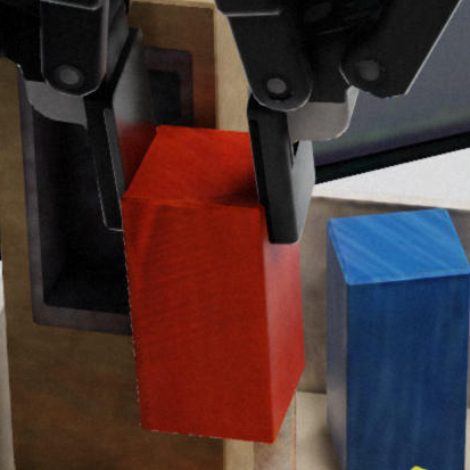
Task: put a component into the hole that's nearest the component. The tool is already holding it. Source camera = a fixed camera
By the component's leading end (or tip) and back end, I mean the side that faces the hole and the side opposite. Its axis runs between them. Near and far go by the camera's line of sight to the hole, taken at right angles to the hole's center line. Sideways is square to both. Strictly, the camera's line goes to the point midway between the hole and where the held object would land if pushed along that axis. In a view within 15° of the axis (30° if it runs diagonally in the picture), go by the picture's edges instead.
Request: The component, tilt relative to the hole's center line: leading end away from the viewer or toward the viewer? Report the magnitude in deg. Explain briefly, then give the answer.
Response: If it were straight, the component would be seen about 34° from end-on
It's seen about 37° from end-on
Its back end leans 37 - 34 = 3° away from the viewer, so its leading end points toward the viewer
Answer: Toward, 3°

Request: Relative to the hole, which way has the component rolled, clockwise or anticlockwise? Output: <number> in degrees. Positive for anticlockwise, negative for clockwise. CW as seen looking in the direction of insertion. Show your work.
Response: Across its leading end, its midline runs from [166, 239] to [300, 252]
Matched to the hole, that would run from [166, 237] to [300, 253]
So it's rolled about 2° anticlockwise
Answer: 2

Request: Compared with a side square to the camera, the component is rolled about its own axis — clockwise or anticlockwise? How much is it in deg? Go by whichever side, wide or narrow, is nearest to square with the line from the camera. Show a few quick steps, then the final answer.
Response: Across its leading end, its midline runs from [166, 239] to [300, 252]
Square to the camera, that would run from [169, 217] to [296, 274]
So it's rolled about 23° anticlockwise
Answer: Anticlockwise, 23°

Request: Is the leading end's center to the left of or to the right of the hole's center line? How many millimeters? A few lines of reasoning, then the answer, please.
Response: Leading end at [233, 245], hole at [109, 192]
Gap along the axis ≈ 2.8 mm
Pushed straight in, it lands at [236, 239]
Its miss has a component of 134.8 px to the right
Scale that way ≈ 4.83 px/mm
Offset = 134.8 / 4.83 = 27.9 mm
Answer: Right, 27.9 mm
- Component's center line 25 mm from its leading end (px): [202, 314]
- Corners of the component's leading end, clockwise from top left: [157, 122], [294, 134], [306, 365], [175, 351]
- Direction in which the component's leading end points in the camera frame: [0.26, -0.54, 0.80]
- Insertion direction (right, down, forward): [0.25, -0.50, 0.83]
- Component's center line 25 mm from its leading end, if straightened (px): [203, 310]
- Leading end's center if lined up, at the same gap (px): [105, 198]
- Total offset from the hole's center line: 28.1 mm
